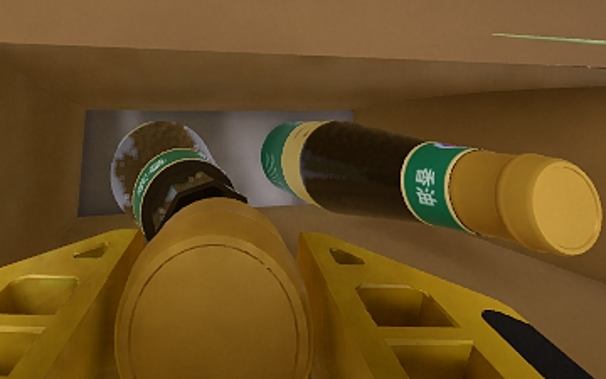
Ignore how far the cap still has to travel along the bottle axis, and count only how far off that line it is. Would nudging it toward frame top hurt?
No

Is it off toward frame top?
No

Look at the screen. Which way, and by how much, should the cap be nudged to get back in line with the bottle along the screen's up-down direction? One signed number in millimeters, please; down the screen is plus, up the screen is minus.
-5 mm

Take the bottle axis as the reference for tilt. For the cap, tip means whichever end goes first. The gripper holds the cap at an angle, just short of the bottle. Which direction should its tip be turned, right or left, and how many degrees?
Left, 14 degrees

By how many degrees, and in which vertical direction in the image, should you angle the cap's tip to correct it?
3° up

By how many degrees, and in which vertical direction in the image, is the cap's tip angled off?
3° down

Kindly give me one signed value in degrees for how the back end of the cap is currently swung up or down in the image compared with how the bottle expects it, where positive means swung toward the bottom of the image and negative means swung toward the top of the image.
-3°
